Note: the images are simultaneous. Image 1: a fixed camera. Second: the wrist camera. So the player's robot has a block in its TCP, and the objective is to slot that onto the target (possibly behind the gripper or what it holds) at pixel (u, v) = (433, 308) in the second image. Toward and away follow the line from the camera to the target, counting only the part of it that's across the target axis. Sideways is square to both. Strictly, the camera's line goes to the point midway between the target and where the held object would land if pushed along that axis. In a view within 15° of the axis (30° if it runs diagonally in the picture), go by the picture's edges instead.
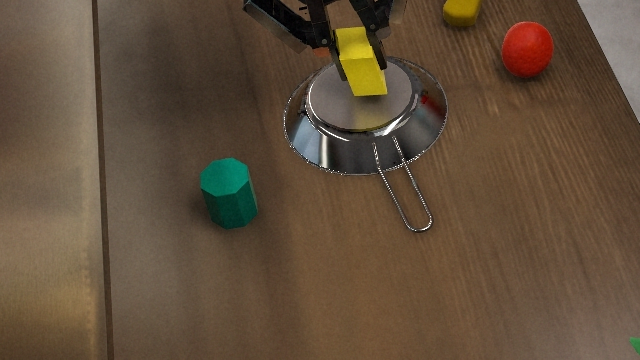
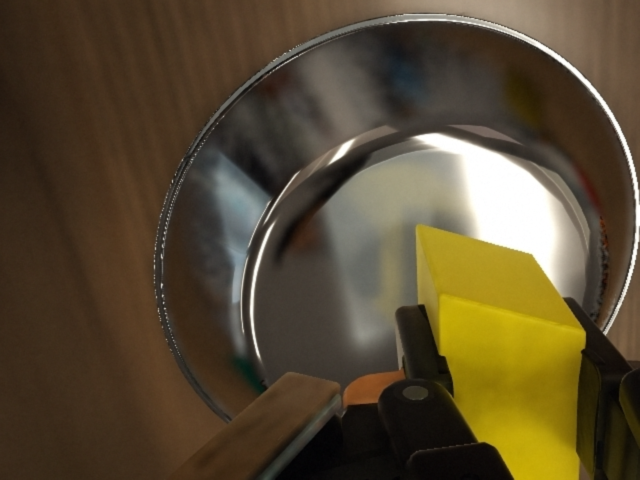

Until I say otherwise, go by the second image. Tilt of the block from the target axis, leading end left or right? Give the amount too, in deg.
Right, 7 degrees
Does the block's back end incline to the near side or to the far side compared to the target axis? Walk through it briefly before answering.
Leading end at [474, 315]
30 mm back along its center line: [500, 379]
If it were straight, that would be at [526, 386]
The difference has a component of 17.7 px to the near side
At about 3.93 px/mm, that's 17.7 / 3.93 = 4.5 mm
Its back end leans asin(4.5 / 30) = 9° that way, so its leading end points to the far side
Final answer: Near side
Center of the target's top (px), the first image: [361, 92]
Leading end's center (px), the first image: [368, 79]
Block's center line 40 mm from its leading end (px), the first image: [354, 42]
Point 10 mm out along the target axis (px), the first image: [360, 83]
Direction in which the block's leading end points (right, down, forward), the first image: [0.31, 0.66, 0.68]
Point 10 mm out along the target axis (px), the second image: [445, 328]
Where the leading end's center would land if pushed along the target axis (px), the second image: [460, 296]
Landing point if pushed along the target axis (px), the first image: [369, 88]
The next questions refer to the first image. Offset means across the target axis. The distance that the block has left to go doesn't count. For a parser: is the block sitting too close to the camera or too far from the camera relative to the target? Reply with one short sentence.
It is too far from the camera.
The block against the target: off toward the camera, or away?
away
